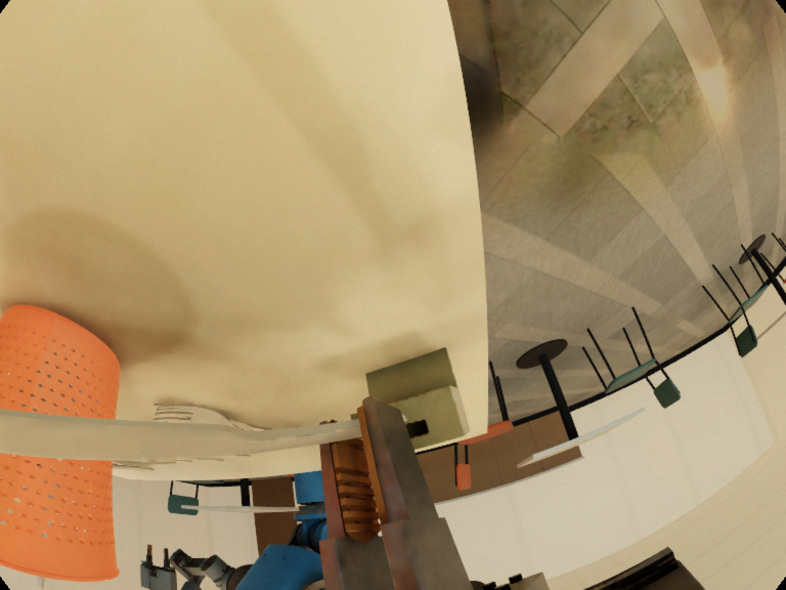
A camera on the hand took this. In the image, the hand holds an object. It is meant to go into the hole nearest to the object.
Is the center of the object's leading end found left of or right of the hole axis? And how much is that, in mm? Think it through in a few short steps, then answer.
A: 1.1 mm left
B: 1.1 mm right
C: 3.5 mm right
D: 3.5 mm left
Leading end at (402, 419), hole at (411, 430)
Gap along the axis ≈ 9.1 mm
Pushed straight in, it lands at (408, 419)
Its miss has a component of 2.4 px left
Scale that way ≈ 2.24 px/mm
Offset = 2.4 / 2.24 = 1.1 mm
Answer: A
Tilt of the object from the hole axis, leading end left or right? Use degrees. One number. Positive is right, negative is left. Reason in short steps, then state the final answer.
Leading end at (402, 419)
50 mm back along its center line: (323, 434)
If it were straight, that would be at (352, 426)
The difference has a component of 30.2 px left
At about 3.25 px/mm, that's 30.2 / 3.25 = 9.3 mm
Its tail end leans asin(9.3 / 50) = 11° that way, so its leading end points right
Answer: 11
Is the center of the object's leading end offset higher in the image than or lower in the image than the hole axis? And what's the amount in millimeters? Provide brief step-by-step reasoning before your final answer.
Leading end at (402, 419), hole at (411, 430)
Gap along the axis ≈ 9.1 mm
Pushed straight in, it lands at (408, 419)
Its miss has a component of 11.5 px up in the image
Scale that way ≈ 2.26 px/mm
Offset = 11.5 / 2.26 = 5.1 mm
Answer: higher, 5.1 mm
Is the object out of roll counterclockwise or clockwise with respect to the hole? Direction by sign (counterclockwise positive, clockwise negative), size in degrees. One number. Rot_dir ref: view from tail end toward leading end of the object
18
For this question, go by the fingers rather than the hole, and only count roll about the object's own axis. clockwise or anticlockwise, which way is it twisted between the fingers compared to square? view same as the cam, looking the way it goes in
anticlockwise
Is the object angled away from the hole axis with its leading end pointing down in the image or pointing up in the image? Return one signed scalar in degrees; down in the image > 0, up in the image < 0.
-3
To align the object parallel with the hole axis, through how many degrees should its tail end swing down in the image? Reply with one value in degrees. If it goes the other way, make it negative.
-3
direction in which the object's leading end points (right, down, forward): [0.47, 0.24, 0.85]
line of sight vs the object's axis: 27°
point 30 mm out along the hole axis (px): (389, 436)
